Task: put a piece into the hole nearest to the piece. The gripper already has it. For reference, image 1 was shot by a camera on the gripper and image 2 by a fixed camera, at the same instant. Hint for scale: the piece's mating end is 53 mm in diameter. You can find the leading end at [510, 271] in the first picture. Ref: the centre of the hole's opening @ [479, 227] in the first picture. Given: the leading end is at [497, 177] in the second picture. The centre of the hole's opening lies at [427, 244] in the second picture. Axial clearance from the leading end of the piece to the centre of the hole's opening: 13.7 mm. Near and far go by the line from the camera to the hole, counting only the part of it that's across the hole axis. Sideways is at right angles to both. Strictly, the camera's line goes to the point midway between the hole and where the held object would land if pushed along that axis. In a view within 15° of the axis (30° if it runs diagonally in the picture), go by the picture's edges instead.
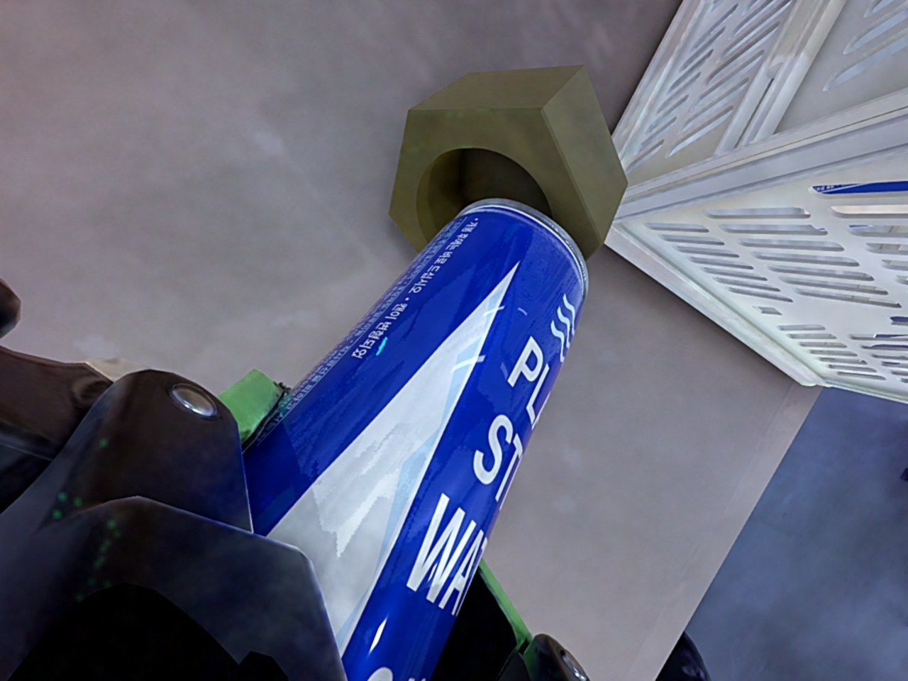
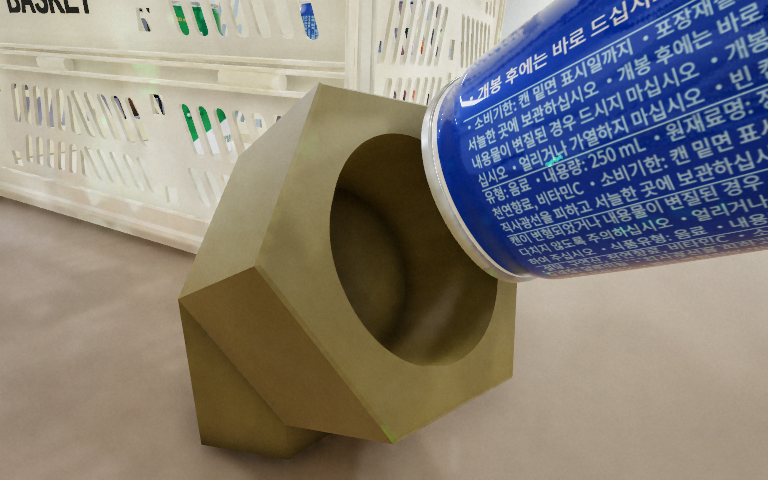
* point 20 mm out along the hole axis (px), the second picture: [500, 222]

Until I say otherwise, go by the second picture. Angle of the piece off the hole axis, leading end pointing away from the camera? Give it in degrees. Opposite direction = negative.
1

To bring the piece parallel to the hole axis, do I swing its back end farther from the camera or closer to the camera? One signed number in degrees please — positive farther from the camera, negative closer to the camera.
1
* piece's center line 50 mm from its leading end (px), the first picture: [435, 385]
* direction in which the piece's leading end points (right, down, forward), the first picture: [0.48, -0.70, 0.54]
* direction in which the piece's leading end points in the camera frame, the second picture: [-0.64, 0.22, 0.73]
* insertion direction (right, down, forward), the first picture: [0.46, -0.70, 0.54]

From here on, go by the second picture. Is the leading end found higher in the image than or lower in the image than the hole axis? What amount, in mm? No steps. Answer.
higher, 9.3 mm

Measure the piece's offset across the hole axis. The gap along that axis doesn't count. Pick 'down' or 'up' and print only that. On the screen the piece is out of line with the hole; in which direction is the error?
up
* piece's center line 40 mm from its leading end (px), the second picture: [699, 99]

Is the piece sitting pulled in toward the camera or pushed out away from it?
Pushed out away from the camera, 15.9 mm.

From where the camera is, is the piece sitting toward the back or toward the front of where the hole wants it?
back
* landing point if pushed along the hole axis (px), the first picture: [525, 249]
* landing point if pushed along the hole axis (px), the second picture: [452, 195]

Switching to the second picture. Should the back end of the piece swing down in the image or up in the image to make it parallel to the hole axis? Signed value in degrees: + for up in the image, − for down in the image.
1
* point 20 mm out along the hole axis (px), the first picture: [454, 258]
